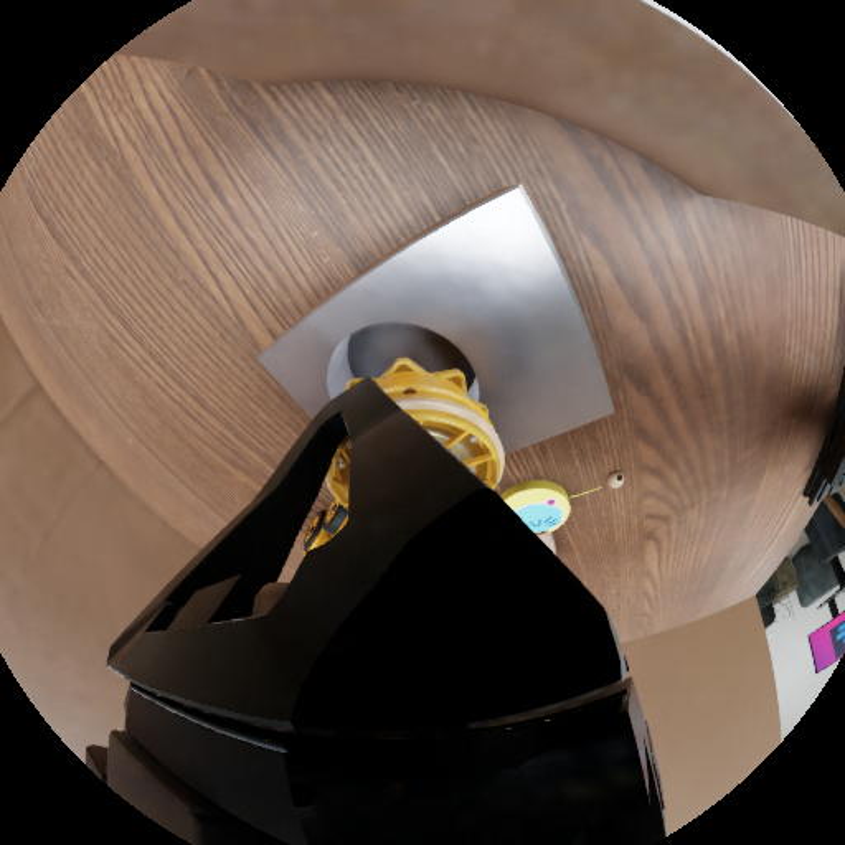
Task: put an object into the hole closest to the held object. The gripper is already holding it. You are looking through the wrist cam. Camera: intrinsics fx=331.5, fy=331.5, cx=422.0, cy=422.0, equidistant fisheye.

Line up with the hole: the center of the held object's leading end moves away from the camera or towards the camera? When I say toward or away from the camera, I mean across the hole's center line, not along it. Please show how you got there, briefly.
Leading end at [410, 424], hole at [399, 394]
Gap along the axis ≈ 8.7 mm
Pushed straight in, it lands at [414, 408]
Its miss has a component of 9.8 px away from the camera
Scale that way ≈ 2.31 px/mm
Offset = 9.8 / 2.31 = 4.2 mm
=> Towards
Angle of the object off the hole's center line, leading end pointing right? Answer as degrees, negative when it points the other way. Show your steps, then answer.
Leading end at [410, 424]
10 mm back along its center line: [411, 446]
If it were straight, that would be at [405, 445]
The difference has a component of 6.0 px right
At about 3.26 px/mm, that's 6.0 / 3.26 = 1.8 mm
Its back end leans asin(1.8 / 10) = 10° that way, so its leading end points left
=> -10
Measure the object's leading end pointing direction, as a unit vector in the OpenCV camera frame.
[-0.06, -0.65, 0.75]
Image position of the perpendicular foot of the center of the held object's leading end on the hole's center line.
[395, 410]
